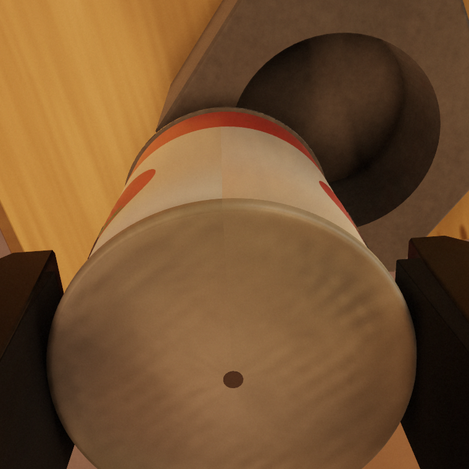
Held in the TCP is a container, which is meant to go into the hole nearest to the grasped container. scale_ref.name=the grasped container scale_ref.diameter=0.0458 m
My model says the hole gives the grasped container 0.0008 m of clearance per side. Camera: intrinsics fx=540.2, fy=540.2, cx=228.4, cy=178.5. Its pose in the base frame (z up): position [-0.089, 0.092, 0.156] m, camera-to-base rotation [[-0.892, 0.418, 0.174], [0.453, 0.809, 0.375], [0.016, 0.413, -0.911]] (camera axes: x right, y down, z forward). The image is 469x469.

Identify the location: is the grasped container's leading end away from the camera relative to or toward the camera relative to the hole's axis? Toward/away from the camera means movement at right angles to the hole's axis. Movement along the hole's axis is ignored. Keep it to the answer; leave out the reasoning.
Away
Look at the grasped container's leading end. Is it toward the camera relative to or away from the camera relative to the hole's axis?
Away
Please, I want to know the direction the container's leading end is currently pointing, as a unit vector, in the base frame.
[0.05, 0.10, -0.99]
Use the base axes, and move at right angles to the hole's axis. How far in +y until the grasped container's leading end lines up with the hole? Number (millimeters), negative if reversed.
-1
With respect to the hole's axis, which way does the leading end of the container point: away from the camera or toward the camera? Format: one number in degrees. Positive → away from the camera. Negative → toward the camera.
6
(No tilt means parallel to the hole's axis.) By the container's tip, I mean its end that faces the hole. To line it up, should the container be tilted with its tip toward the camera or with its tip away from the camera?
Tilt it 6° with its tip toward the camera.
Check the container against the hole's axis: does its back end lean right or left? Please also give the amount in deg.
Right, 2 degrees
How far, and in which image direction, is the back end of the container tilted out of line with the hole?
2° to the right
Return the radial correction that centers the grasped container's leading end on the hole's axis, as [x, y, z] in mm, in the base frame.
[-28.1, -1.1, 0.0]
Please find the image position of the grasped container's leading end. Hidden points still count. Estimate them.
(226, 207)
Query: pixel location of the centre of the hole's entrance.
(334, 140)
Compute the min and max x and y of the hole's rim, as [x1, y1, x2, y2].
[230, 33, 440, 231]
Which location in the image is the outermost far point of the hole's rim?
(352, 228)
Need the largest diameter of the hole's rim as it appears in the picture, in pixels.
215 px
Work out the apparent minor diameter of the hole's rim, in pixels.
193 px
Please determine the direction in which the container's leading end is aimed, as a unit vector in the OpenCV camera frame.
[-0.02, -0.31, 0.95]
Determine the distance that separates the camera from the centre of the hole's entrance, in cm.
12.5 cm
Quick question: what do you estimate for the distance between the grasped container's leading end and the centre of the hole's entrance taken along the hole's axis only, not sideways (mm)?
6 mm
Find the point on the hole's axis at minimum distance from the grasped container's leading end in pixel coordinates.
(340, 149)
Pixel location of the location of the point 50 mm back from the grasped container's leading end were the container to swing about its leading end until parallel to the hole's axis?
(230, 369)
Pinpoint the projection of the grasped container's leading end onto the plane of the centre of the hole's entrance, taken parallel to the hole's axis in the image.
(225, 195)
